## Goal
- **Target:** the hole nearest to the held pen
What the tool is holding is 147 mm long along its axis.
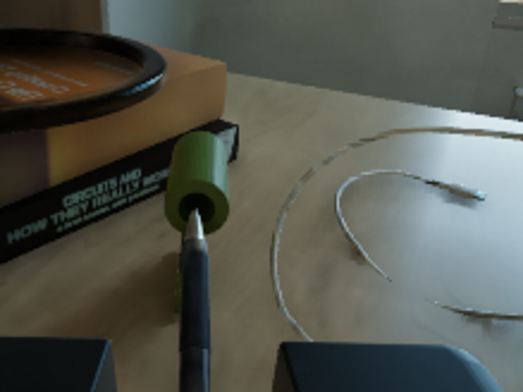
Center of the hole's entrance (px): [196, 209]
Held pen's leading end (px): [194, 211]
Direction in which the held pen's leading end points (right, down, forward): [0.02, -0.68, 0.73]
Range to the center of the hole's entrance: 20.5 cm
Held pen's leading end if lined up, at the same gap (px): [196, 211]
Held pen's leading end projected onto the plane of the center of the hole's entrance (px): [194, 209]
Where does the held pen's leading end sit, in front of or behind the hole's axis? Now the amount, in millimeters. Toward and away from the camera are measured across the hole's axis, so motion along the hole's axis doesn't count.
0.1 mm behind
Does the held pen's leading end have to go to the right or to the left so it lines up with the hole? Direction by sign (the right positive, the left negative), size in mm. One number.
0.7
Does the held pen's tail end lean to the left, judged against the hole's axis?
No
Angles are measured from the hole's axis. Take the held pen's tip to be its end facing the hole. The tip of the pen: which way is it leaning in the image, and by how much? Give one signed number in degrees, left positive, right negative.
2°
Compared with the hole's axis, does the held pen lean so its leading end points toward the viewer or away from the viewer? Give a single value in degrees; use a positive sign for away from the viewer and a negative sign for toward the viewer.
-20
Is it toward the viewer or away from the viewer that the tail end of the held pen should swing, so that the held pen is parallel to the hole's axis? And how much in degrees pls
20 degrees toward
